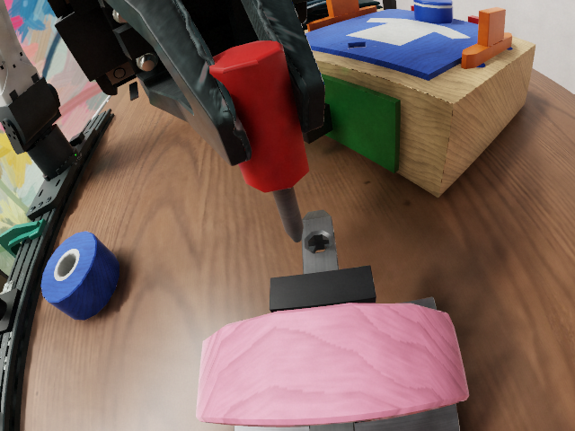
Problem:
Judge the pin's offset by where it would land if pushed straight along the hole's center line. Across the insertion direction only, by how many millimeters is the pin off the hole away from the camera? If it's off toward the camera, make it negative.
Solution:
-2.0 mm
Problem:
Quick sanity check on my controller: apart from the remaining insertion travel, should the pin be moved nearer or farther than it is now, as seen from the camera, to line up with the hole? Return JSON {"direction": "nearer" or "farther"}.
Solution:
{"direction": "farther"}
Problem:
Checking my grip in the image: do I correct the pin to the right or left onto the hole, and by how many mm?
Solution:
Right, 6.1 mm
